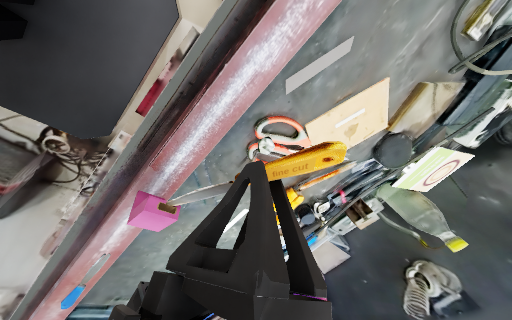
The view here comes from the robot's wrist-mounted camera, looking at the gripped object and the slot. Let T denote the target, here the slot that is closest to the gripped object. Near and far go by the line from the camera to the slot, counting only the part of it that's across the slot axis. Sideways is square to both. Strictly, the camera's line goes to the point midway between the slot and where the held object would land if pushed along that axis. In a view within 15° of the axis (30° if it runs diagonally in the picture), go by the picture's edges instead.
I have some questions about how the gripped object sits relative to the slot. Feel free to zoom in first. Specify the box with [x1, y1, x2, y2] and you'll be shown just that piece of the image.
[130, 160, 230, 260]
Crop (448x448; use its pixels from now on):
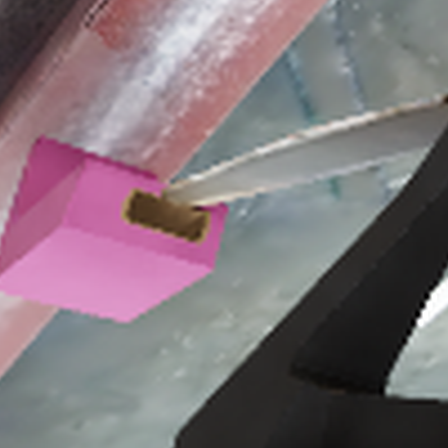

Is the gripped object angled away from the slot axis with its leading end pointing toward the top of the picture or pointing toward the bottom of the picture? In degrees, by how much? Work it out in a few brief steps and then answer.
Leading end at (169, 199)
50 mm back along its center line: (292, 163)
If it were straight, that would be at (276, 120)
The difference has a component of 43.7 px toward the bottom of the picture
At about 4.6 px/mm, that's 43.7 / 4.6 = 9.5 mm
Its back end leans asin(9.5 / 50) = 11° that way, so its leading end points toward the top of the picture
=> Up, 11 degrees
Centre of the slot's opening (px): (167, 216)
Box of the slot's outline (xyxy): [123, 189, 208, 242]
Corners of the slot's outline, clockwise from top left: (133, 189), (208, 213), (200, 242), (123, 219)
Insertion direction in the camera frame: [-0.72, 0.47, 0.52]
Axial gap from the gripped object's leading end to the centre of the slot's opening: 2.6 mm
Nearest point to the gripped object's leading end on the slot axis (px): (172, 213)
